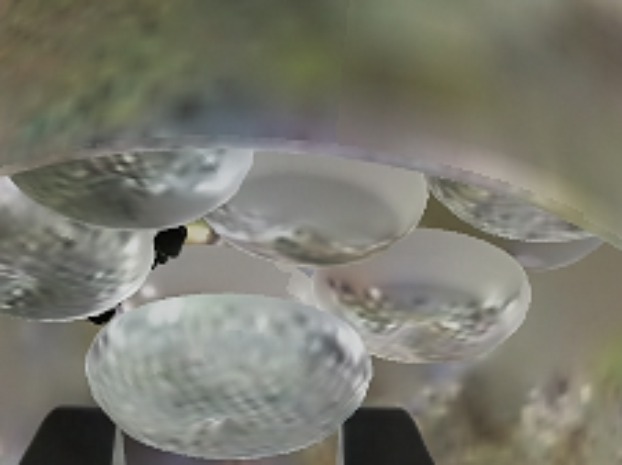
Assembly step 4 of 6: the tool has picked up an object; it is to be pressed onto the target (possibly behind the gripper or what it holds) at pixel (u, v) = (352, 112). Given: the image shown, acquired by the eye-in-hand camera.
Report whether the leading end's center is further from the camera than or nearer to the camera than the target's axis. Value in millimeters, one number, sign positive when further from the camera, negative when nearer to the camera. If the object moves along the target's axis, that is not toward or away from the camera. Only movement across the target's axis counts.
+4.7
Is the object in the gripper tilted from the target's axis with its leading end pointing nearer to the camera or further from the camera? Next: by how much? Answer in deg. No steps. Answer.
0°
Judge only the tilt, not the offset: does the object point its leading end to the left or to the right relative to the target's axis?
Left
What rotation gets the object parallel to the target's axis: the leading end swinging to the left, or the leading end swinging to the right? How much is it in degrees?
Right, 5°
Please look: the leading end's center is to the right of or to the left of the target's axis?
Left
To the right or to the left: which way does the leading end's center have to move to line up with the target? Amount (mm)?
Right, 5.4 mm
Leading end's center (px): [230, 356]
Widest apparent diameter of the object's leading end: 284 px
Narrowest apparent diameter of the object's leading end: 123 px
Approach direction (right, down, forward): [0.07, -0.80, 0.60]
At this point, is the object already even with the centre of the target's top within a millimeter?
No
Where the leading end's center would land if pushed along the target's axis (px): [257, 145]
